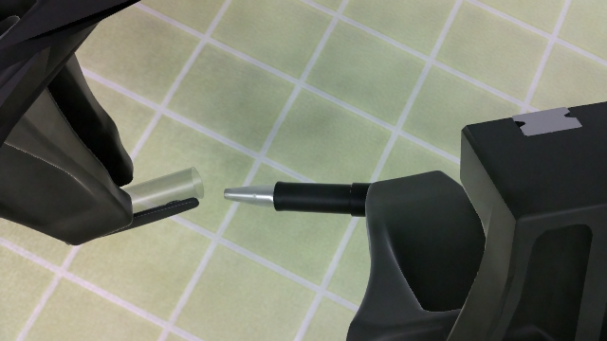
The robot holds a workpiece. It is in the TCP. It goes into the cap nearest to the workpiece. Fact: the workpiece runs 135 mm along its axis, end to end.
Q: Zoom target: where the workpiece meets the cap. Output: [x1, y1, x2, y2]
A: [140, 140, 310, 310]
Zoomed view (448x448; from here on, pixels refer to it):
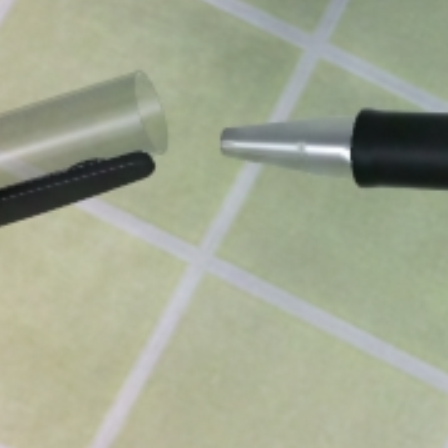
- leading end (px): [223, 142]
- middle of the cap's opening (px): [151, 112]
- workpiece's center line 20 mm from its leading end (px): [403, 150]
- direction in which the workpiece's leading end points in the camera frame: [-0.97, -0.03, 0.23]
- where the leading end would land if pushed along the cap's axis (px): [158, 161]
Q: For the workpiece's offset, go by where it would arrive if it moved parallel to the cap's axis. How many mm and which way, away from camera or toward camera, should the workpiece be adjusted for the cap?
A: 3 mm away from the camera.
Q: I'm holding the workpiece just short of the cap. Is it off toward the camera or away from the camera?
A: It's off toward the camera.
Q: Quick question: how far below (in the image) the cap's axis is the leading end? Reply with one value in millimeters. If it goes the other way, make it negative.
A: 5
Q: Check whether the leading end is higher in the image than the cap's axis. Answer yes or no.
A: no
